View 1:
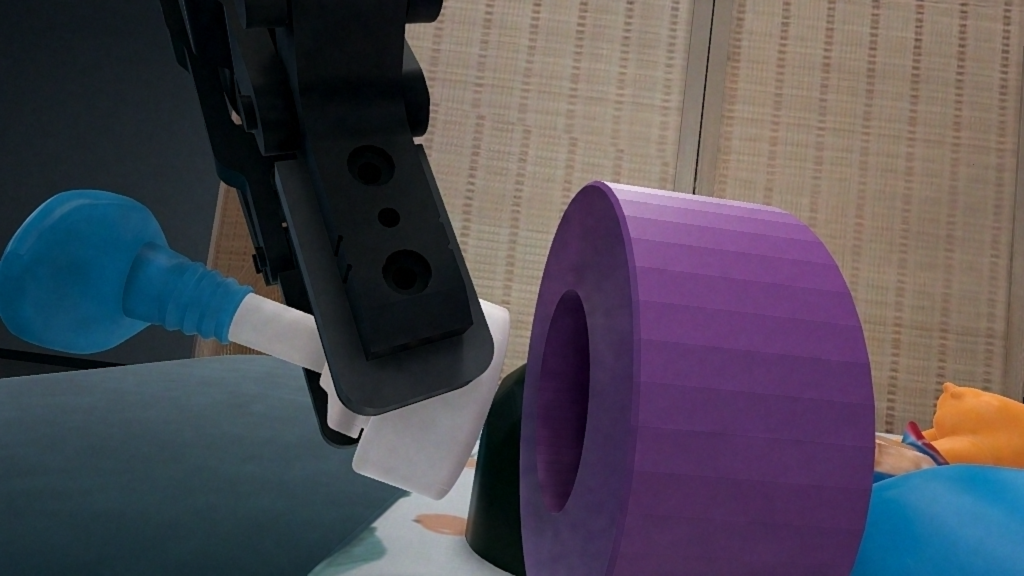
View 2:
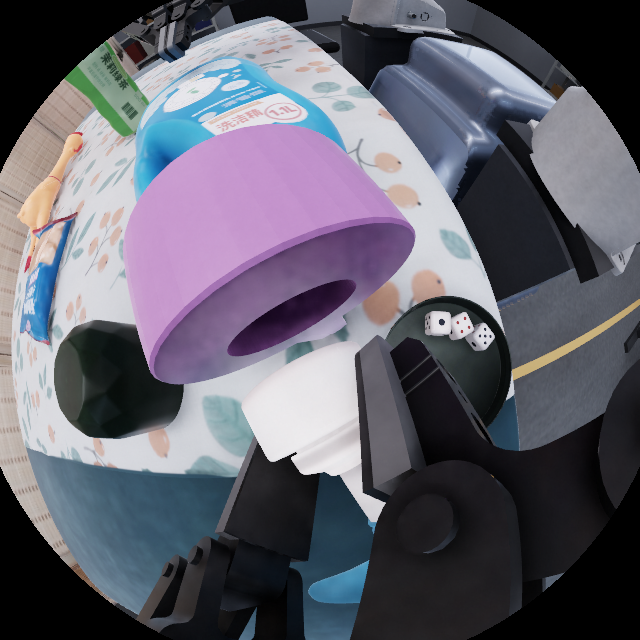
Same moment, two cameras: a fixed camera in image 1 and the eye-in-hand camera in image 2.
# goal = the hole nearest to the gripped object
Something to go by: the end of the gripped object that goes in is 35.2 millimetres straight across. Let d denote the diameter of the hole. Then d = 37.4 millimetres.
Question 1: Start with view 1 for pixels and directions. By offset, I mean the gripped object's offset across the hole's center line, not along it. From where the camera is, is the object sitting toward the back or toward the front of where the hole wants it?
back

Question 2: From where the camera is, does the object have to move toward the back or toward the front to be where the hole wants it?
front

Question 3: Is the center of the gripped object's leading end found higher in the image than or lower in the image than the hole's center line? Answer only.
lower

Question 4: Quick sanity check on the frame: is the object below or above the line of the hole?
Below

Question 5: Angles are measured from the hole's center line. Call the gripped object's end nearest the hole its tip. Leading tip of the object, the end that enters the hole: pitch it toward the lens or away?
Toward the lens
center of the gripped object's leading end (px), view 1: [472, 401]
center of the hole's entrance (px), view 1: [558, 396]
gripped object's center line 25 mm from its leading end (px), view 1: [336, 352]
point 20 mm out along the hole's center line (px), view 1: [441, 385]
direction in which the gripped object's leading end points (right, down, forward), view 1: [0.91, 0.37, 0.17]
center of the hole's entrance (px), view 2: [294, 322]
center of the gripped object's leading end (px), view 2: [302, 380]
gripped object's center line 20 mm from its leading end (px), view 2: [341, 445]
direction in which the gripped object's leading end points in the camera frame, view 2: [-0.50, -0.75, 0.42]
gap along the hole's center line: 14.2 mm
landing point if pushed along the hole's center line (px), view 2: [277, 334]
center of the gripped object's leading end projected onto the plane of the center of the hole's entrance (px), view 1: [549, 408]
